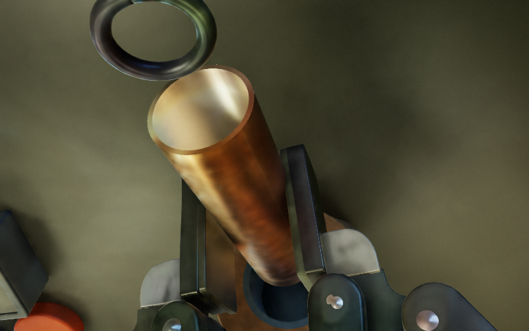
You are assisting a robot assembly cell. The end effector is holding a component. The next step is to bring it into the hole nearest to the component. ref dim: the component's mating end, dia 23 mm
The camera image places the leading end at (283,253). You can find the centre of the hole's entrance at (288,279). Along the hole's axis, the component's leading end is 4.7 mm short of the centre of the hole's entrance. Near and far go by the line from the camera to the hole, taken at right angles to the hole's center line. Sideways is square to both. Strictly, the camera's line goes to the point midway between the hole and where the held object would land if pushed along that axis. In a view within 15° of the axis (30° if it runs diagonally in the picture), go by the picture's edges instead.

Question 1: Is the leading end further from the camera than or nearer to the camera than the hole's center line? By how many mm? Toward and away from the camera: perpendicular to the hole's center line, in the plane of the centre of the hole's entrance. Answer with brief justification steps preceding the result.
Leading end at (283,253), hole at (288,279)
Gap along the axis ≈ 4.7 mm
Pushed straight in, it lands at (286,257)
Its miss has a component of 19.9 px further from the camera
Scale that way ≈ 2.75 px/mm
Offset = 19.9 / 2.75 = 7.2 mm
=> 7.2 mm further
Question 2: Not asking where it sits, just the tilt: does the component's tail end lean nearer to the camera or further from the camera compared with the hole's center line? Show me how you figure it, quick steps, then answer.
If it were straight, the component would be seen about 20° from end-on
It's seen about 24° from end-on
Its tail end leans 24 - 20 = 4° further from the camera, so its leading end points nearer to the camera
=> further
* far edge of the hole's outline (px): (269,246)
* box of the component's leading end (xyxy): [252, 223, 316, 286]
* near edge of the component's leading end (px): (300,281)
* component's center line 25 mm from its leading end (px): (266,224)
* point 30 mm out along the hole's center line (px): (272,253)
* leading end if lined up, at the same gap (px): (286,276)
